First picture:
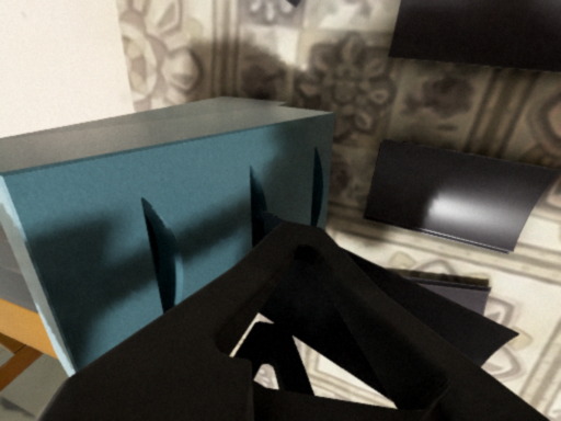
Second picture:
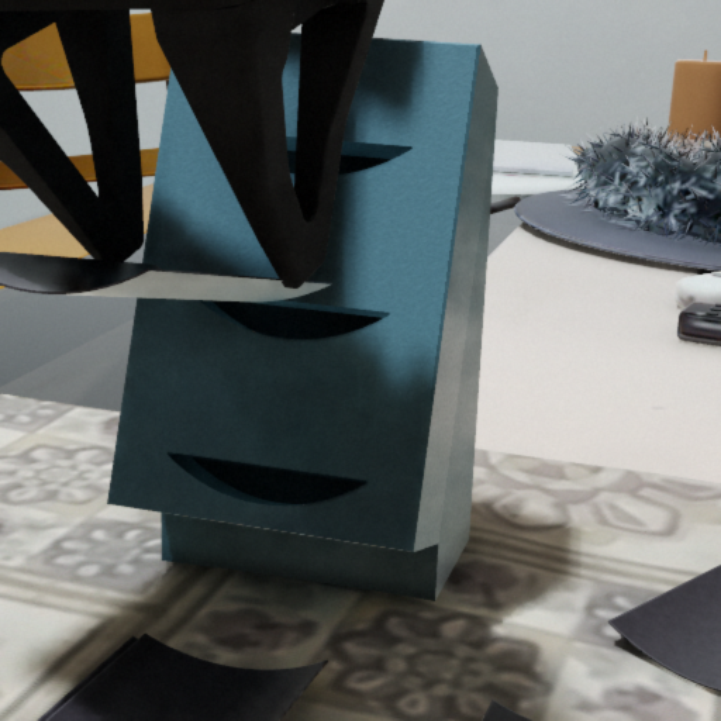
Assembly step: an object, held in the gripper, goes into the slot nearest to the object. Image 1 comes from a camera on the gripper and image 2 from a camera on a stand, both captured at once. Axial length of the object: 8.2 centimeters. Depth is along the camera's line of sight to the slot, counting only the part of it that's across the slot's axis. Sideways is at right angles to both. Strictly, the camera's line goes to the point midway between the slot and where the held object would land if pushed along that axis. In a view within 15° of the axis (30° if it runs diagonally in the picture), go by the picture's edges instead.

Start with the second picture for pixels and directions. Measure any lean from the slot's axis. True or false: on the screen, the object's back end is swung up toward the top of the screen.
False

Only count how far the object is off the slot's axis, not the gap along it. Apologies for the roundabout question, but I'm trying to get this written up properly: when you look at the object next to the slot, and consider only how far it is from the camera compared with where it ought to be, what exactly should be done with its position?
Move it closer to the camera

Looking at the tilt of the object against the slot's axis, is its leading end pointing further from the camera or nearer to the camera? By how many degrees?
7° nearer

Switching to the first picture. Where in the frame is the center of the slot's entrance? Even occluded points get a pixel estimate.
(259, 224)

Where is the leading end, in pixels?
(259, 258)

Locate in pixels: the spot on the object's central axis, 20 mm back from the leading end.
(300, 282)

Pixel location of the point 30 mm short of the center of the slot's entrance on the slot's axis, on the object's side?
(318, 250)

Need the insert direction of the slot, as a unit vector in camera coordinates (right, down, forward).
[-0.75, -0.29, 0.59]

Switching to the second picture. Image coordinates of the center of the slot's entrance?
(285, 319)

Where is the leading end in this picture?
(239, 287)

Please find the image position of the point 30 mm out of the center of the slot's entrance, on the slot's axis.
(249, 304)

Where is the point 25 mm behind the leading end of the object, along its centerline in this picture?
(188, 284)

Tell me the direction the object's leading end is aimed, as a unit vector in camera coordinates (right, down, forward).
[0.39, -0.02, 0.92]

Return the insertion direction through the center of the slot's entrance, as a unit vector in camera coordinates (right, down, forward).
[0.22, 0.08, 0.97]

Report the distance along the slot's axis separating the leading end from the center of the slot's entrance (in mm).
6

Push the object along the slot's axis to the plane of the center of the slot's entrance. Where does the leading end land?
(246, 290)

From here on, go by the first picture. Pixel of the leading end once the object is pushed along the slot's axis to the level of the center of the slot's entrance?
(249, 253)
